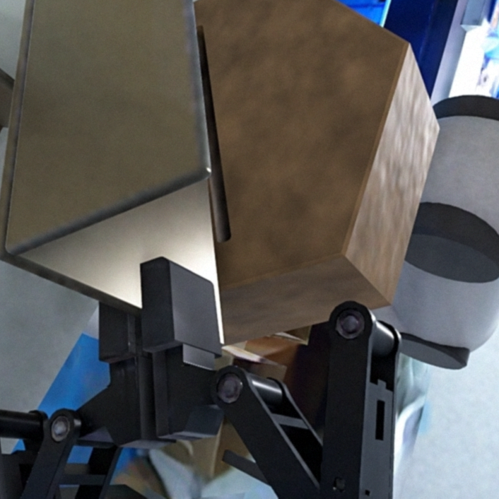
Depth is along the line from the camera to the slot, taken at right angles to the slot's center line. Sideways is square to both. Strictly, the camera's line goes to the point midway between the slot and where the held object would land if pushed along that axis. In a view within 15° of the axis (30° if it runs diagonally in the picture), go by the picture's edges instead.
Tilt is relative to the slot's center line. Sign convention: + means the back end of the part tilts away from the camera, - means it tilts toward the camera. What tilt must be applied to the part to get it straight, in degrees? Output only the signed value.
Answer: -4
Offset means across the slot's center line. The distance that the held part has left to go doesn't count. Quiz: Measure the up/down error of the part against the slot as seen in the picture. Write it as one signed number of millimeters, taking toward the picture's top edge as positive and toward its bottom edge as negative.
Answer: -19 mm
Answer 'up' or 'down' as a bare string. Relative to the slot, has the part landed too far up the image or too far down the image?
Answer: down
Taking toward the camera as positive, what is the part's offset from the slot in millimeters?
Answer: 23 mm
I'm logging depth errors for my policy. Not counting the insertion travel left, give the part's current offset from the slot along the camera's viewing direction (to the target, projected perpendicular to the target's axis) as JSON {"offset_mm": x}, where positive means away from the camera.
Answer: {"offset_mm": -23}
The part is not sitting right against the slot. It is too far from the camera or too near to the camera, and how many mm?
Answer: Too near to the camera, by 23 mm.
